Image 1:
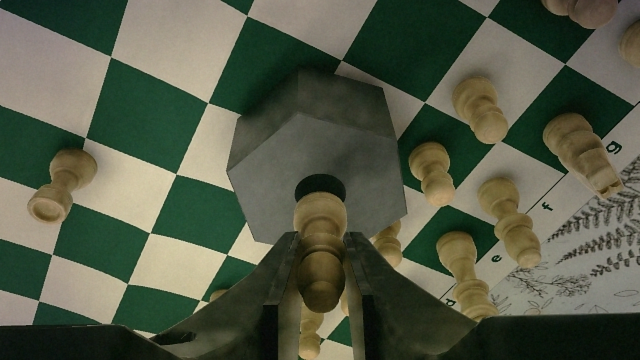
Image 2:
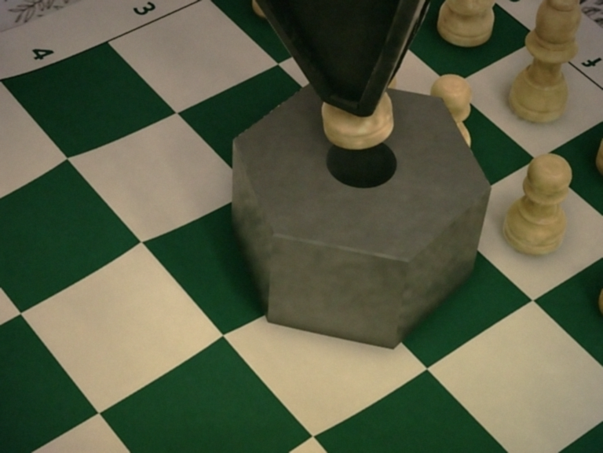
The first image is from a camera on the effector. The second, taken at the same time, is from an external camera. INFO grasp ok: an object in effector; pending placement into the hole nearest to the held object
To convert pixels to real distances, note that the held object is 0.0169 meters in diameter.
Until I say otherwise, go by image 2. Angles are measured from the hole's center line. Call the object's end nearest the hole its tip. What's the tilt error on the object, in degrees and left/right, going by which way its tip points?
9° right
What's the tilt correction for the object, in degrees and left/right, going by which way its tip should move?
9° left
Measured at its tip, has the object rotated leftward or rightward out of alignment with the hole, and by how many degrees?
Rightward, 9°
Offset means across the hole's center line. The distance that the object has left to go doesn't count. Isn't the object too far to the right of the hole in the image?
No
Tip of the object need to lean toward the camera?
No
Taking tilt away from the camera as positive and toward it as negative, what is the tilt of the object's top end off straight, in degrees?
+2°
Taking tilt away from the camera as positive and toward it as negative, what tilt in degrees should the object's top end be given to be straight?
-2°
